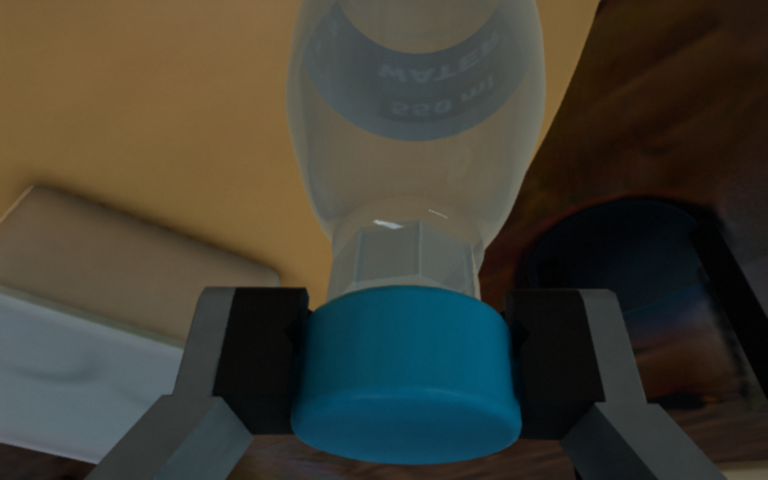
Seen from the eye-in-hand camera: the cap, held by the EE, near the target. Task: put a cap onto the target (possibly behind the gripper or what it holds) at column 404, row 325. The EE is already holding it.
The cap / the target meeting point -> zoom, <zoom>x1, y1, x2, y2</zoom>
<zoom>210, 160, 530, 480</zoom>
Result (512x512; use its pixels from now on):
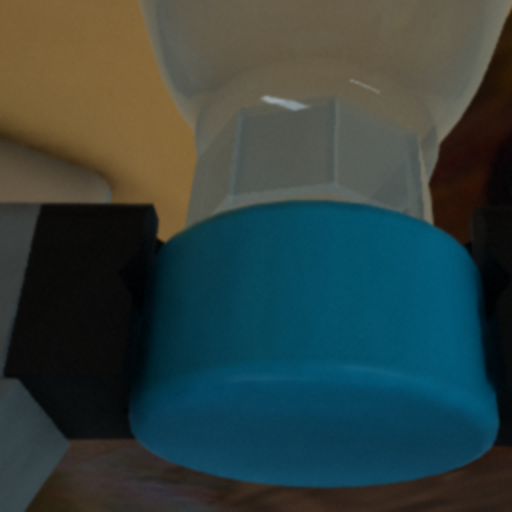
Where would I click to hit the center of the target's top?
(310, 265)
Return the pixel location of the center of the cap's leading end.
(313, 281)
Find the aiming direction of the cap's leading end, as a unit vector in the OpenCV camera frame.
[0.03, -0.80, 0.60]
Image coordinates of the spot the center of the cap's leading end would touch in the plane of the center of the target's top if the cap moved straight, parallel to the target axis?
(314, 251)
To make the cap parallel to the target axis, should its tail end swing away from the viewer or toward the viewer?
toward
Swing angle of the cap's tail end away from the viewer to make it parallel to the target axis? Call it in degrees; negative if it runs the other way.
-7
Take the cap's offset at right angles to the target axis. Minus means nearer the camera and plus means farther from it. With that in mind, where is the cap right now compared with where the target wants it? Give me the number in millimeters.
-2.2 mm
